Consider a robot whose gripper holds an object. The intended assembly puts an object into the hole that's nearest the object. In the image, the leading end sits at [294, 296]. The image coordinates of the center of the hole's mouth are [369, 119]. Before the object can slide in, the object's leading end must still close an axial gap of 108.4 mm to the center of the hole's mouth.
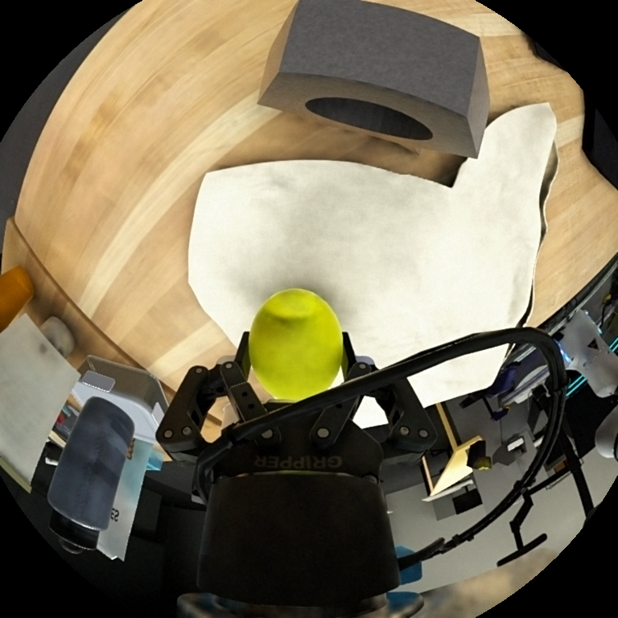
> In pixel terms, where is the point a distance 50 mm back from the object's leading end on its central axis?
[296, 348]

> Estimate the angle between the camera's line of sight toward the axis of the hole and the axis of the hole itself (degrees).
77.0°

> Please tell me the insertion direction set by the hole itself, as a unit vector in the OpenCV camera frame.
[0.19, -0.81, -0.56]

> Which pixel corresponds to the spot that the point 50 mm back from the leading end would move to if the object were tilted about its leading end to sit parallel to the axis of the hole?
[283, 352]

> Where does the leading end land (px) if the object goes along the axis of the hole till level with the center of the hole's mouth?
[331, 111]

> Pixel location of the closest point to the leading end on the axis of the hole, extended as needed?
[322, 303]

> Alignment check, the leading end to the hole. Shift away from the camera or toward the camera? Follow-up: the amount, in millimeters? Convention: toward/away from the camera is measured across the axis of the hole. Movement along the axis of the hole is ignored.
Can't tell exactly from this view: somewhere between 2.0 mm toward and 8.0 mm away. I'd look again from closer, or from another side.

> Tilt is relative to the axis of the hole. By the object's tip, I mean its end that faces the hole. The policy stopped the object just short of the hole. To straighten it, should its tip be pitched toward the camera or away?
Its tip should be pitched away from the camera.

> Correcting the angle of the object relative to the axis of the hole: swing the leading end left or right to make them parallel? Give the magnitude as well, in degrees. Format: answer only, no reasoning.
Right, 9.4°

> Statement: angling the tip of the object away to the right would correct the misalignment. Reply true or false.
true
